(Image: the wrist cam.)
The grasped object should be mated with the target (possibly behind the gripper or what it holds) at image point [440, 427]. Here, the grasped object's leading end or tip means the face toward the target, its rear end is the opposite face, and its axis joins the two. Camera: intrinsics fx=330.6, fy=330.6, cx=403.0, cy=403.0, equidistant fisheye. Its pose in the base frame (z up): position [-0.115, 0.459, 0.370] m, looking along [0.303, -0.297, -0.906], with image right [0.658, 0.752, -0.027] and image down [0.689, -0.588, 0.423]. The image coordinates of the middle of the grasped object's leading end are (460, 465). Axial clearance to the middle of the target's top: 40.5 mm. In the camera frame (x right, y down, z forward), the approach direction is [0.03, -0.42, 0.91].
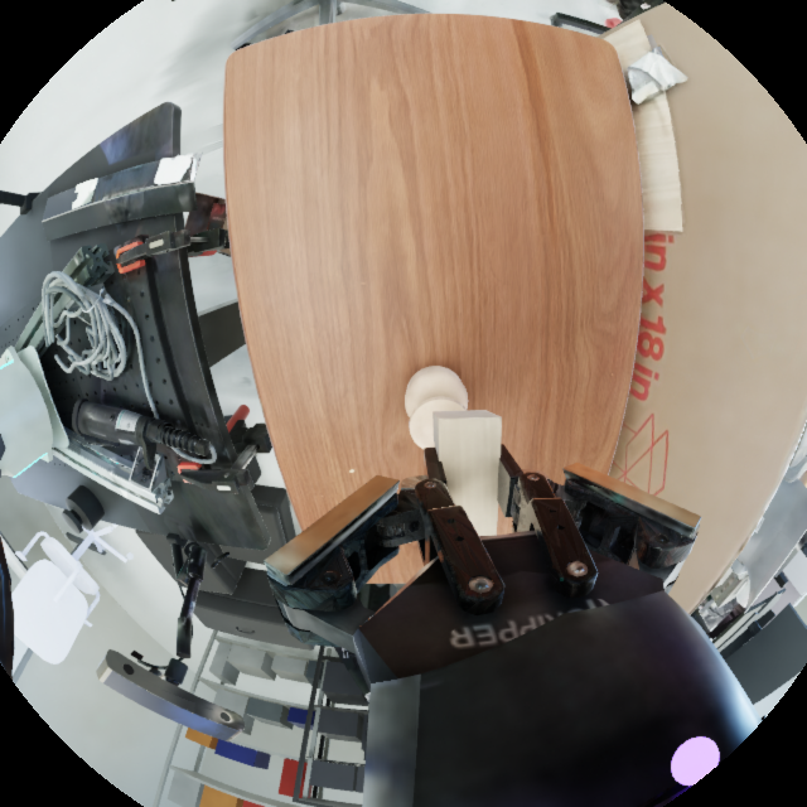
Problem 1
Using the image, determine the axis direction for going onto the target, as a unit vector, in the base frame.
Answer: [0.00, 0.00, -1.00]

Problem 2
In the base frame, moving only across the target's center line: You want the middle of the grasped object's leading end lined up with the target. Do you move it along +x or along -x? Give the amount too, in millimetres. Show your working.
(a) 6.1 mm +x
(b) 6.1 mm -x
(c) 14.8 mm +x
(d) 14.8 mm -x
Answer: Move right ≈ -7.7 mm, along [0.48, 0.88, 0.00]
Move to the far side ≈ -2.7 mm, along [0.88, -0.48, 0.00]
x: -7.7 × 0.48 + -2.7 × 0.88 = -6.1 mm
So: b

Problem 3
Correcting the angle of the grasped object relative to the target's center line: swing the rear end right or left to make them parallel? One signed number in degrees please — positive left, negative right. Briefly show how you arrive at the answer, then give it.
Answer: Leading end at (460, 465)
20 mm back along its center line: (466, 476)
If it were straight, that would be at (464, 488)
The difference has a component of 3.2 px right
At about 2.02 px/mm, that's 3.2 / 2.02 = 1.6 mm
Its rear end leans asin(1.6 / 20) = 5° that way, so its leading end points left
So: 5

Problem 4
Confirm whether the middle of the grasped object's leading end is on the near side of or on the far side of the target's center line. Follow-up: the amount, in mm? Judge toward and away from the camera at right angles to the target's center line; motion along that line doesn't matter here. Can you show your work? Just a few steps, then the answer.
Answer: Leading end at (460, 465), target at (440, 427)
Gap along the axis ≈ 40.5 mm
Pushed straight on, it lands at (452, 429)
Its miss has a component of 3.6 px to the far side
Scale that way ≈ 1.33 px/mm
Offset = 3.6 / 1.33 = 2.7 mm
So: 2.7 mm to the far side

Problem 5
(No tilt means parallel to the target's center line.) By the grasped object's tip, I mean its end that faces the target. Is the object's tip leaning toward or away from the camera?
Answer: It's leaning away from the camera.

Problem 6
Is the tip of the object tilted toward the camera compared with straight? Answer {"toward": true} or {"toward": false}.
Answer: {"toward": false}

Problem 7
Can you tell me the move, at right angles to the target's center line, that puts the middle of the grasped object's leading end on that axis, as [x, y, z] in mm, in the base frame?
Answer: [-6.1, -5.5, 0.0]
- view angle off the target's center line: 30 degrees
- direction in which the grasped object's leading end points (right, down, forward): [0.01, -0.10, 0.99]
